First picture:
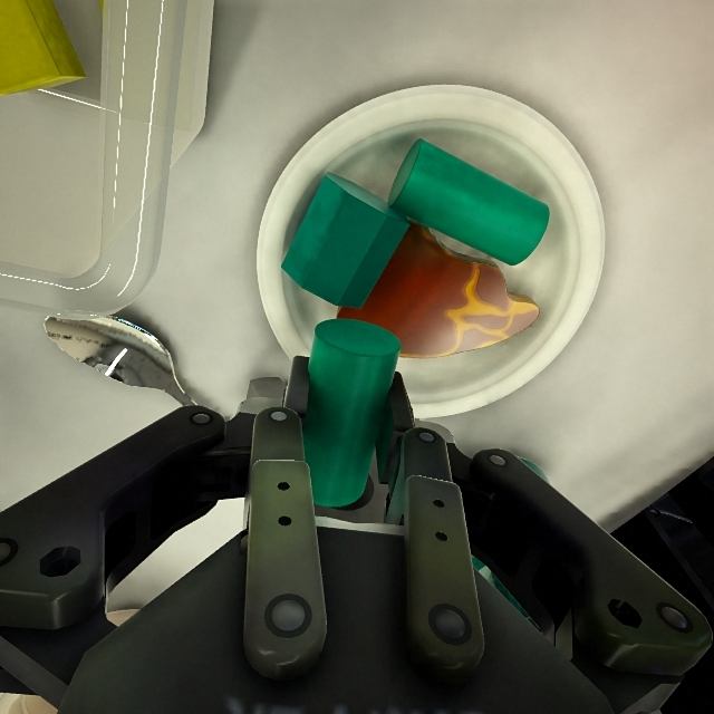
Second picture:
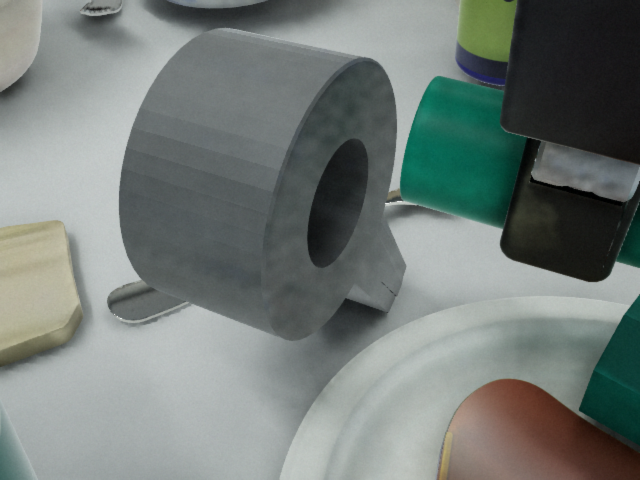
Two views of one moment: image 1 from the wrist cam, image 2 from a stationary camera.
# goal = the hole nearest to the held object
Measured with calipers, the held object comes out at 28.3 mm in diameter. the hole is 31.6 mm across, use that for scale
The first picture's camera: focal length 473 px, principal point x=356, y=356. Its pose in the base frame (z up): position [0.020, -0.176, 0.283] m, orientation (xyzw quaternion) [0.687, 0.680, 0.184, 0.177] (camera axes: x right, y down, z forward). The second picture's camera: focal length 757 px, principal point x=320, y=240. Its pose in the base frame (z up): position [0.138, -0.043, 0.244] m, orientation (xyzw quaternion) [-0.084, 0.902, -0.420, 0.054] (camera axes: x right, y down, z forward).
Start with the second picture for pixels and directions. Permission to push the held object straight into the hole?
No. Swing the held object's tail end 7° towards the camera, pivoting on its leading end. Shift the held object 19.1 mm down in the image and 4.2 mm away from the camera. Then guide it straight in.
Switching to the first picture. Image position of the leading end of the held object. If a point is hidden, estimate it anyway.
x=327, y=480
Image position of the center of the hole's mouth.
x=338, y=480
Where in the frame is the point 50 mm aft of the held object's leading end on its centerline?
x=352, y=361
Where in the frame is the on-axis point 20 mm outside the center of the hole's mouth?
x=351, y=445
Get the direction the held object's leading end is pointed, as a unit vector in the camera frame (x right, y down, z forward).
[-0.19, 0.89, 0.42]
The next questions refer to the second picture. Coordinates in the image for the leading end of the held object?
x=420, y=138
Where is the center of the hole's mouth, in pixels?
x=339, y=204
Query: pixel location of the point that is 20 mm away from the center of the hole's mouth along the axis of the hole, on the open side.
x=418, y=227
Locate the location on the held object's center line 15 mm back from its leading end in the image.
x=486, y=156
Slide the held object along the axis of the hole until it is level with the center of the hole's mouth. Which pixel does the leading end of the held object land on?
x=355, y=122
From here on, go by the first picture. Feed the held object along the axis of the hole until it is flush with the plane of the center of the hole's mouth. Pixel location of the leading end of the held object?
x=317, y=509
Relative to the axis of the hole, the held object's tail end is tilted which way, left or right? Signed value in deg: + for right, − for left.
-6
